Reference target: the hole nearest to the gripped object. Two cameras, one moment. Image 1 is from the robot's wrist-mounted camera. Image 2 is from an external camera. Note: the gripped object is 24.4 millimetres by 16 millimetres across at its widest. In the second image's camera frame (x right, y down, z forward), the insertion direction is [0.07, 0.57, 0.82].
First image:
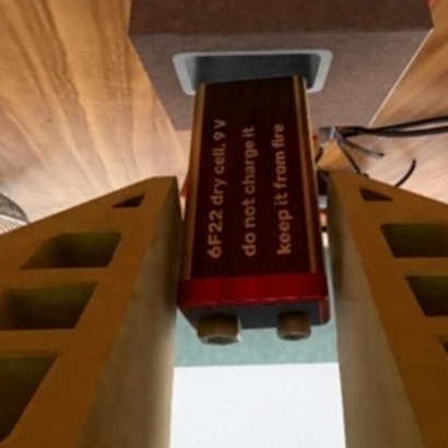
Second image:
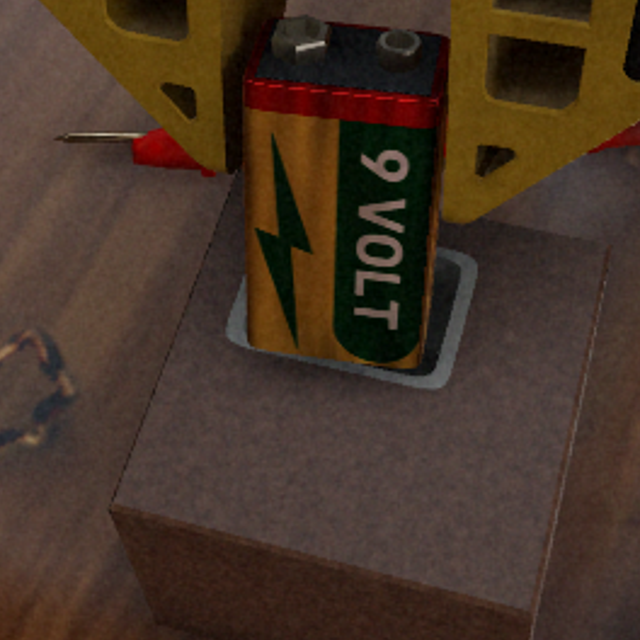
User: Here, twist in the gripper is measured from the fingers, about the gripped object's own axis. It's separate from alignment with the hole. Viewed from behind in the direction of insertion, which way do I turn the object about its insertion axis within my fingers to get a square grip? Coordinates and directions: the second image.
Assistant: Clockwise
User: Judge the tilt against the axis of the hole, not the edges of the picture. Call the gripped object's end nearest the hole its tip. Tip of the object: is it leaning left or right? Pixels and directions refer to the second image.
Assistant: Left.
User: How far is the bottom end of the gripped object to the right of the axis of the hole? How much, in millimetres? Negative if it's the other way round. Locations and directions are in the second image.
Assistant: -2.1
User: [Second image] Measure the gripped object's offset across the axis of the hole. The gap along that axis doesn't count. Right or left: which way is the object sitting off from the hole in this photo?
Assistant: left
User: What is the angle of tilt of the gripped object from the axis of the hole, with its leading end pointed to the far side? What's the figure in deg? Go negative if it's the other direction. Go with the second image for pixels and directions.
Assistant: -16
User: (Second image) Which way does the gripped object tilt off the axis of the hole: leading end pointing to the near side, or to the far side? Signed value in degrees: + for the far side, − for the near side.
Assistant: -16
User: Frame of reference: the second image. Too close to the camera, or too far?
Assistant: Too close.
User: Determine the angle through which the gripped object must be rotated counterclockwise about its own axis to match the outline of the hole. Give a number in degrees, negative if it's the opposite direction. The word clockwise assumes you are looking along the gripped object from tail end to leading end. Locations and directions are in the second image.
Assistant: -7
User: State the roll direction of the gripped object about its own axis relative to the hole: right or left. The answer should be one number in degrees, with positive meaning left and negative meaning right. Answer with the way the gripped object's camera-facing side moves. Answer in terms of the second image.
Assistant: -7
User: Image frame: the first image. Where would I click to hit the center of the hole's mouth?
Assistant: (252, 74)
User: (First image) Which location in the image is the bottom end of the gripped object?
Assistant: (253, 98)
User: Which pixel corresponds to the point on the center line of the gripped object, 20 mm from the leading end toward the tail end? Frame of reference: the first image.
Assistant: (254, 177)
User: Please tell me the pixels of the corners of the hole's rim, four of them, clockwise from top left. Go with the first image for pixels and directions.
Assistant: (182, 56), (322, 52), (312, 90), (193, 93)
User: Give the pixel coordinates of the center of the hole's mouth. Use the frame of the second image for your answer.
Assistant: (352, 298)
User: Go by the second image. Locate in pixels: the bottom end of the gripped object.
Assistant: (340, 323)
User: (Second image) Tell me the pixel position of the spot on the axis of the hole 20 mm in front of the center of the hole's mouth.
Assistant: (347, 223)
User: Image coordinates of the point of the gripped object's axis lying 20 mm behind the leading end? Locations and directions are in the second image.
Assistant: (344, 214)
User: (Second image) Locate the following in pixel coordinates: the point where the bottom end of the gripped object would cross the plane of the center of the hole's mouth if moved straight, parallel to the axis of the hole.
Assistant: (341, 334)
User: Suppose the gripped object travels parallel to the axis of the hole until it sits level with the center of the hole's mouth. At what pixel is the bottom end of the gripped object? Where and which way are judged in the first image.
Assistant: (252, 85)
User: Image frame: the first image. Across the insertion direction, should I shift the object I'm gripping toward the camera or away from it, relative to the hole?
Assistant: I should shift it toward the camera.
